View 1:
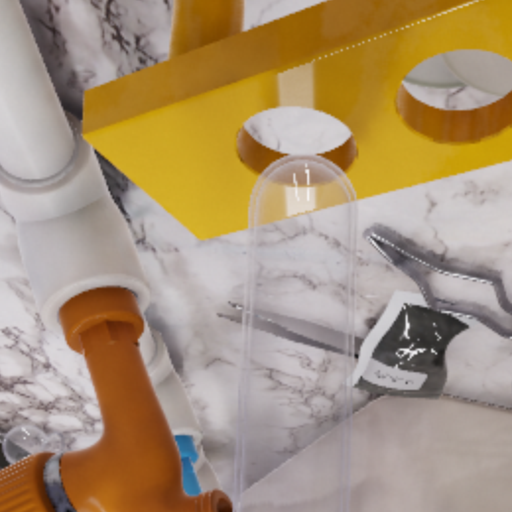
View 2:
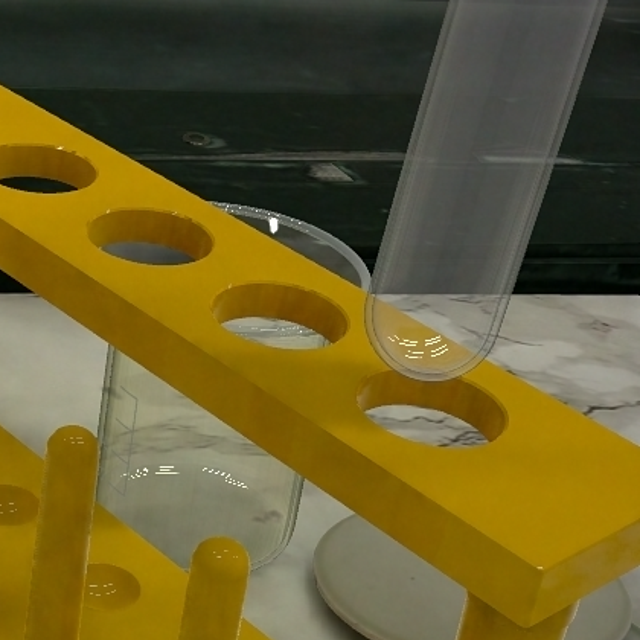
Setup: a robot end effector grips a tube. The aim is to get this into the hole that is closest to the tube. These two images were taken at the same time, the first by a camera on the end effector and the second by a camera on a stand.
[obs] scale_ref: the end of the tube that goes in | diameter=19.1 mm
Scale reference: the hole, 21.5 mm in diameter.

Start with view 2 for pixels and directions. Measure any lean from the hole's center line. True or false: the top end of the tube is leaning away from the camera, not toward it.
True

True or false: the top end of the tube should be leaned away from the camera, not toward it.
False

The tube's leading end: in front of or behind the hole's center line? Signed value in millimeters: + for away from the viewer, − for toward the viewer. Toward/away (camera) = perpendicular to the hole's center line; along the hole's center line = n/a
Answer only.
0.4

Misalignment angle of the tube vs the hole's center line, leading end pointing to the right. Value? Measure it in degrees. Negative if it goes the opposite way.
-3

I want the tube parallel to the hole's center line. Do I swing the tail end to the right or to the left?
Left

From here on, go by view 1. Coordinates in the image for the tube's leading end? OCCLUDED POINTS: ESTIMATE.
(306, 162)

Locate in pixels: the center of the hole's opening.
(296, 149)

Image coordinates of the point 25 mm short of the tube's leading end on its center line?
(300, 293)

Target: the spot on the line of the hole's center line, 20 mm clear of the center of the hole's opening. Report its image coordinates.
(291, 247)

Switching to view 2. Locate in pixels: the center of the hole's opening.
(431, 405)

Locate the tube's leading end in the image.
(414, 372)

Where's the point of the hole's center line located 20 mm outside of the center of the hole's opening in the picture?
(459, 287)

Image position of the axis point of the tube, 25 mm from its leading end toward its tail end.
(460, 220)

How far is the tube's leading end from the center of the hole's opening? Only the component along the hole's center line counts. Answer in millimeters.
4.7 mm

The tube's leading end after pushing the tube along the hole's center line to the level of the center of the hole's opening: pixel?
(408, 398)

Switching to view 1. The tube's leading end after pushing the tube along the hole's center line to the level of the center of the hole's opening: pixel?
(307, 139)

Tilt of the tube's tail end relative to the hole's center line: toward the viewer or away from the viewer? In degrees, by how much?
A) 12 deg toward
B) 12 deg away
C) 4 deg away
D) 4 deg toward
C
